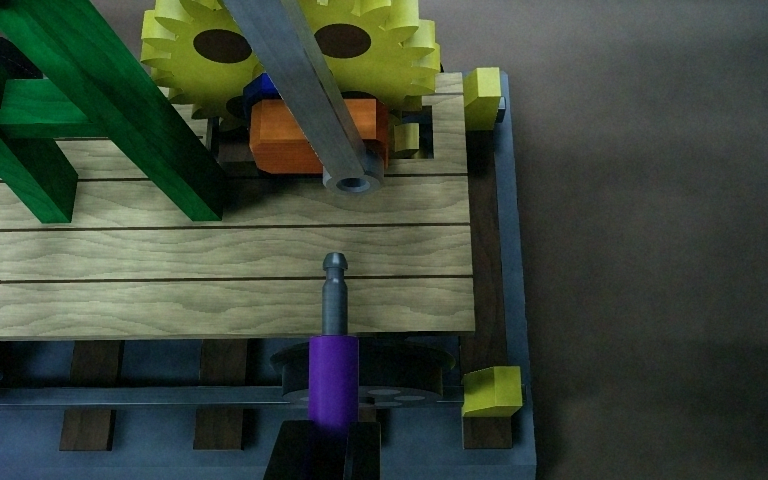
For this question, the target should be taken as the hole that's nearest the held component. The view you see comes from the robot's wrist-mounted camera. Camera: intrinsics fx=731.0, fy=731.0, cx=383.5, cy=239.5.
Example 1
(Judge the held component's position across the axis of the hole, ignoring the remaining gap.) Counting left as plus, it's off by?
4 mm
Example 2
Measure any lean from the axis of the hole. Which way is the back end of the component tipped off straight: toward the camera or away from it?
The back end is tipped away from the camera.
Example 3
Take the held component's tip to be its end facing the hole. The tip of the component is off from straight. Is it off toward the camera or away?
toward
